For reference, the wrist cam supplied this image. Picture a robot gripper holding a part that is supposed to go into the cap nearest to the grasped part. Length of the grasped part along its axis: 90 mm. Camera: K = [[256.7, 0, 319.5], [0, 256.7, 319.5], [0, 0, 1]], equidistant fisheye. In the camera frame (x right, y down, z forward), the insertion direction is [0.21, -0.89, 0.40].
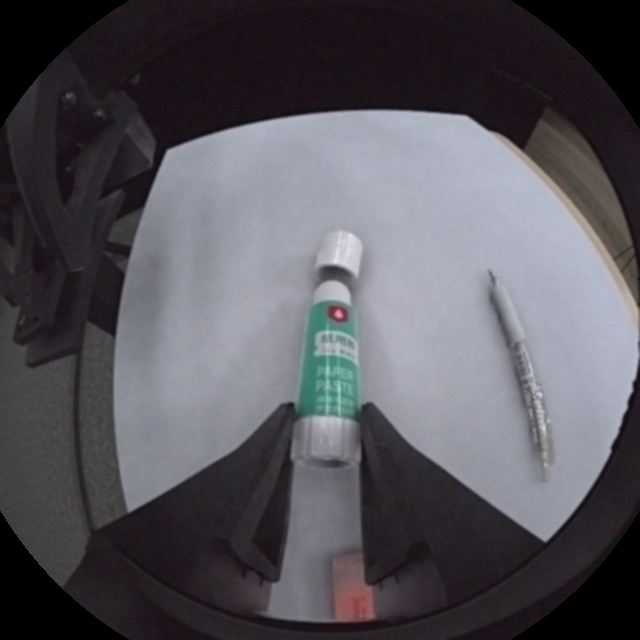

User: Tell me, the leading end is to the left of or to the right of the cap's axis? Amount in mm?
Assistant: Right, 0.5 mm
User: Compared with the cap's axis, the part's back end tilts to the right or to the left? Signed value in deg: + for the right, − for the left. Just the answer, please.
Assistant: 7
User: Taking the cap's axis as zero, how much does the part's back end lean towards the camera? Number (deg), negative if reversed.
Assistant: 19
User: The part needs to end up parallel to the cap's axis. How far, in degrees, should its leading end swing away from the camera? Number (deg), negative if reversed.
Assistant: -19
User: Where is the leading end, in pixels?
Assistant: [332, 292]
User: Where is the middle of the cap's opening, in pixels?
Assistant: [335, 276]
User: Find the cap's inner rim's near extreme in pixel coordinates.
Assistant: [337, 266]
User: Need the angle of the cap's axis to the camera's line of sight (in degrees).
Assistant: 56°
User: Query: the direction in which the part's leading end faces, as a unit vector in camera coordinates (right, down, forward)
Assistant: [0.06, -0.73, 0.68]
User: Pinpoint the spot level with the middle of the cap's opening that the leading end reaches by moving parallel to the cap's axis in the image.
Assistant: [335, 278]
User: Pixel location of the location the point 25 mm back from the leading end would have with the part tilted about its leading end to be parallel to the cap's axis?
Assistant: [323, 334]
